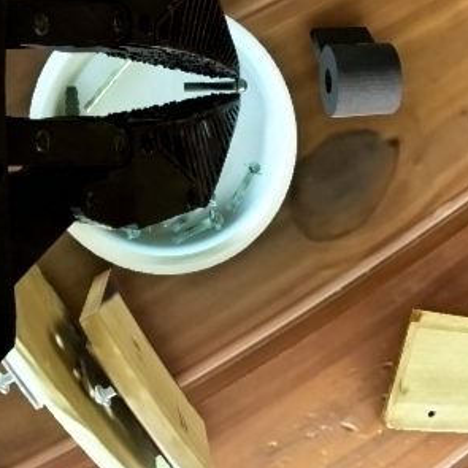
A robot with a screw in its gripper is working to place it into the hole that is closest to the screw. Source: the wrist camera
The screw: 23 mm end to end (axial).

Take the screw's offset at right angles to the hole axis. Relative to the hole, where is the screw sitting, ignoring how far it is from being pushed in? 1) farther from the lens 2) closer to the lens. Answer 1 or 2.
2

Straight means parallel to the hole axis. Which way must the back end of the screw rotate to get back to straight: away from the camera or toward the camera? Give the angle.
Toward the camera, 13°

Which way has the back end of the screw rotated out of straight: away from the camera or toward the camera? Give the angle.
Away from the camera, 13°

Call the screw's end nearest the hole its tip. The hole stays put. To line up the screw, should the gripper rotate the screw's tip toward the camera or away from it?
Rotate the tip 13° away from the camera.
